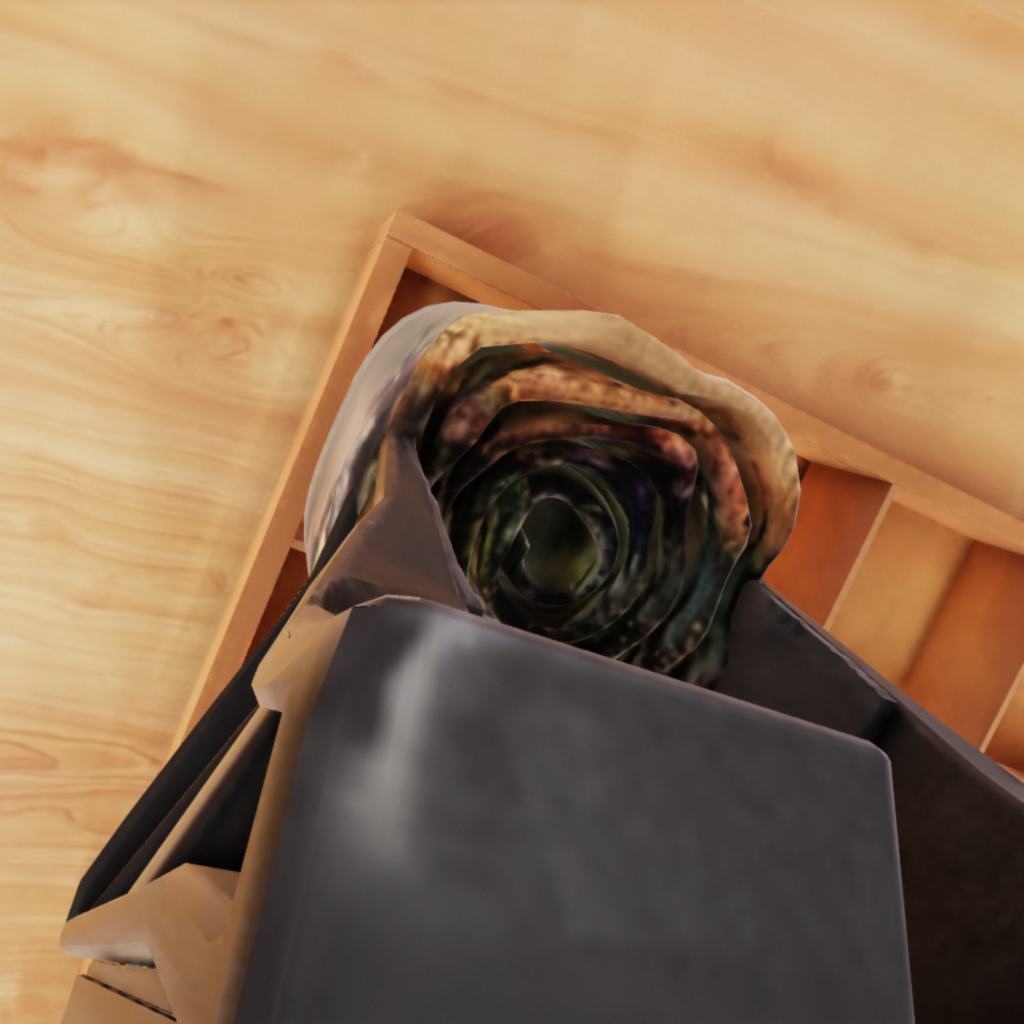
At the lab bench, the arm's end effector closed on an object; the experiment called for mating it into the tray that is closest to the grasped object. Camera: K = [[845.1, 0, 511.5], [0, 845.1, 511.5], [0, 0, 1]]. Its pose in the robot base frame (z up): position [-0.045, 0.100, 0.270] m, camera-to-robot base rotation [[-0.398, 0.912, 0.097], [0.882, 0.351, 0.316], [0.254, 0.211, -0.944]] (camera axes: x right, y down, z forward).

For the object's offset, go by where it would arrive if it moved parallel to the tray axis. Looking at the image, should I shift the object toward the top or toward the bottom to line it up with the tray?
Shift it toward the top of the image.
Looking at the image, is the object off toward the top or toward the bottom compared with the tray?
It's off toward the bottom of the image.
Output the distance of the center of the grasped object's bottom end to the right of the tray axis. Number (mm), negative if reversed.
-7.9
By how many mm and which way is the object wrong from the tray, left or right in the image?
7.9 mm left
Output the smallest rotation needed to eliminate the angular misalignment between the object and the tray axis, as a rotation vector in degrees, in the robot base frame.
[2, -3, 0]
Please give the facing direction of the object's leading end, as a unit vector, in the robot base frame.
[-0.06, -0.03, -1.00]
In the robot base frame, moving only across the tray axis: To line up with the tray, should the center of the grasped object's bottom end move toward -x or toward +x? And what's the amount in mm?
6.5 mm -x
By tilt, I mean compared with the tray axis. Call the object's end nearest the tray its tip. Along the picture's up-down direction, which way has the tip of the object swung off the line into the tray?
Upward
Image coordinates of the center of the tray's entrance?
(492, 454)
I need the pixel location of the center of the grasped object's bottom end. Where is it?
(489, 489)
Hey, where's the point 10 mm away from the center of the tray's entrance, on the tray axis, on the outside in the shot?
(501, 460)
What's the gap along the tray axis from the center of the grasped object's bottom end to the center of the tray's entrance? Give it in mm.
30.0 mm
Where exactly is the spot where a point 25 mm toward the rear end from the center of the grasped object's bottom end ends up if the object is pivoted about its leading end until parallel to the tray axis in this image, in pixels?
(516, 511)
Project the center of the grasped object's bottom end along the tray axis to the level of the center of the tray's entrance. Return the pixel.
(464, 468)
